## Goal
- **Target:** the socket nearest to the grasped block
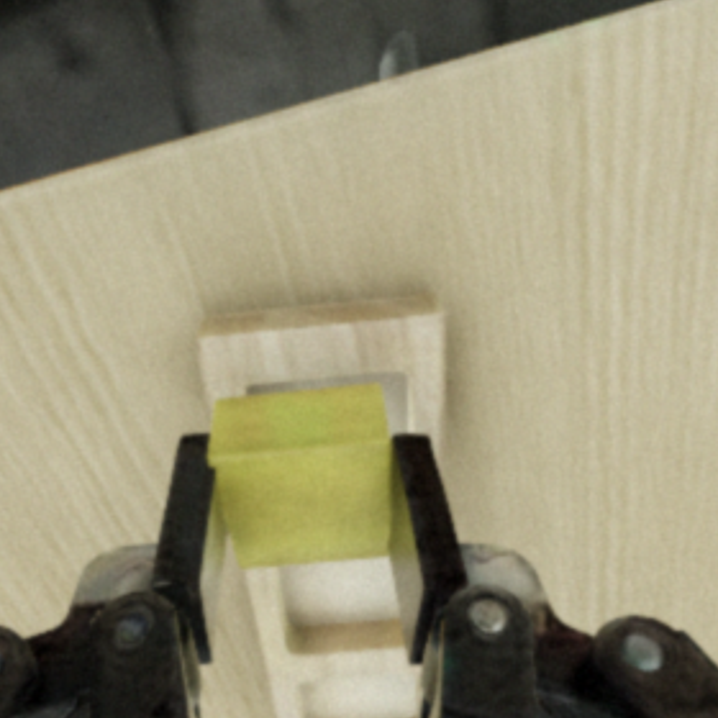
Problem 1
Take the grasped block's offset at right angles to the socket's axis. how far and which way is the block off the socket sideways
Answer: 6 mm left
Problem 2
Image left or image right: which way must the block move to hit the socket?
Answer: Image right
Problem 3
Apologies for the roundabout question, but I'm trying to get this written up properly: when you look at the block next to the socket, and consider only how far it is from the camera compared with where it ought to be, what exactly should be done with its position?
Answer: Move it farther from the camera
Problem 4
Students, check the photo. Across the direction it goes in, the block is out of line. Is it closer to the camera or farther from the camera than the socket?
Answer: Closer
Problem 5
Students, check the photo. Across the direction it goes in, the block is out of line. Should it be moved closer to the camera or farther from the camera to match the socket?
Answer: Farther
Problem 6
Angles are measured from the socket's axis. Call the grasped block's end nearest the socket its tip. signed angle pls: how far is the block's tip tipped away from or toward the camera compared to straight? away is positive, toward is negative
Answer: -10°
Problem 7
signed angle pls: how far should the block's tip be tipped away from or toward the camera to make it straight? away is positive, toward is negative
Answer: +10°
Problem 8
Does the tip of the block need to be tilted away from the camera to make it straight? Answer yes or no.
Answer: yes
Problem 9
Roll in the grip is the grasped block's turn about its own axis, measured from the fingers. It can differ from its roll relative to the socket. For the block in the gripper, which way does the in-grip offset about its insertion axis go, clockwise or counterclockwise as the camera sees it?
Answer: counterclockwise
